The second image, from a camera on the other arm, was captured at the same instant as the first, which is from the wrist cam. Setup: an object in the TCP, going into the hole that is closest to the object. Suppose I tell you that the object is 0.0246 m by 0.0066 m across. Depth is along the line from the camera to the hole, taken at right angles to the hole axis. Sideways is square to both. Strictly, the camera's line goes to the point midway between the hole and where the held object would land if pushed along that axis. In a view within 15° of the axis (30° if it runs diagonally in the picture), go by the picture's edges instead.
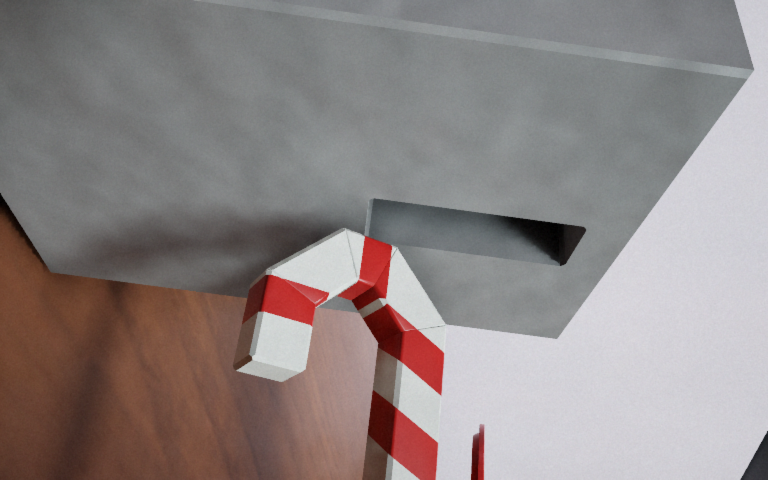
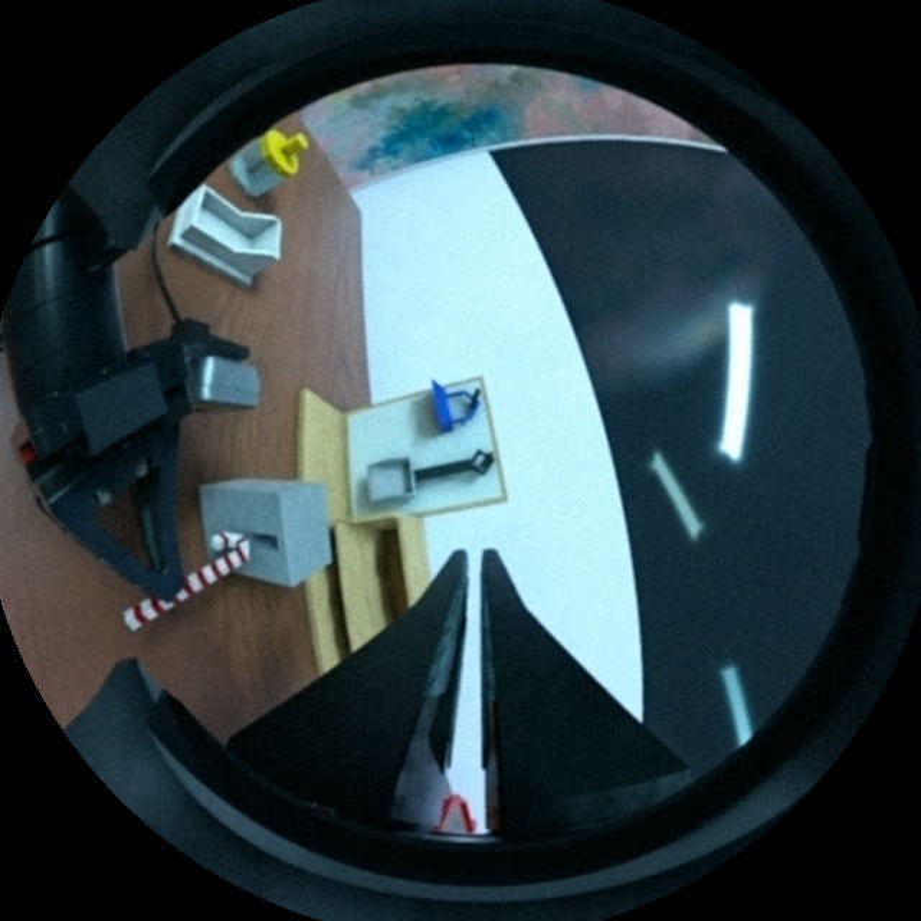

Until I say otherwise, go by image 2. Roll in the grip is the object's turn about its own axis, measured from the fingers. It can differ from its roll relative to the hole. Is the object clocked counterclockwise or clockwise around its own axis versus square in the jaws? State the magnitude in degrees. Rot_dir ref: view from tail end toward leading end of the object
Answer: clockwise, 26°

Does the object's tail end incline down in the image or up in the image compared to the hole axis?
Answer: down

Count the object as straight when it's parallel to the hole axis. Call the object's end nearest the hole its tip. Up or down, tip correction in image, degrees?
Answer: Down 5°

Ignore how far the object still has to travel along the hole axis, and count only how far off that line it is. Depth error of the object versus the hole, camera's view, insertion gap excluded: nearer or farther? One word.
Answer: farther

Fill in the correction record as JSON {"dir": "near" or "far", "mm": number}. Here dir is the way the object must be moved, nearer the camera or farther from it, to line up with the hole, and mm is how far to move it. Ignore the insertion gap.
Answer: {"dir": "near", "mm": 13.8}

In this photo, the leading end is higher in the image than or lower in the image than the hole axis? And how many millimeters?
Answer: higher, 3.7 mm

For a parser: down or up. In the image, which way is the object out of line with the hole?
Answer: up

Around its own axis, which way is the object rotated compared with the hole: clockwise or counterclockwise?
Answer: clockwise

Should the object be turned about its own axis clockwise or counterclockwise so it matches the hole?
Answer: counterclockwise
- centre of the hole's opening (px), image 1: (471,233)
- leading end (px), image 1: (359,245)
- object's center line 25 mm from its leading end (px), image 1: (332,441)
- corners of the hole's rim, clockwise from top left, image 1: (369,197), (588,227), (564,266), (363,239)
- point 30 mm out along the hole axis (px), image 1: (463,466)
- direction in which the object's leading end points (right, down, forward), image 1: [0.11, -0.88, 0.46]
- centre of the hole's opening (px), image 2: (261,541)
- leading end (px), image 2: (244,541)
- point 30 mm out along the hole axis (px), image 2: (228,554)
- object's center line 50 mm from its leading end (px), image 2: (186,572)
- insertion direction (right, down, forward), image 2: [0.16, -0.06, 0.98]
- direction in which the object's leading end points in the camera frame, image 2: [0.16, -0.16, 0.97]
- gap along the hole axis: 3.1 mm
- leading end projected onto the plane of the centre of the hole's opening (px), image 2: (247,540)
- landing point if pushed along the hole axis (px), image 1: (362,225)
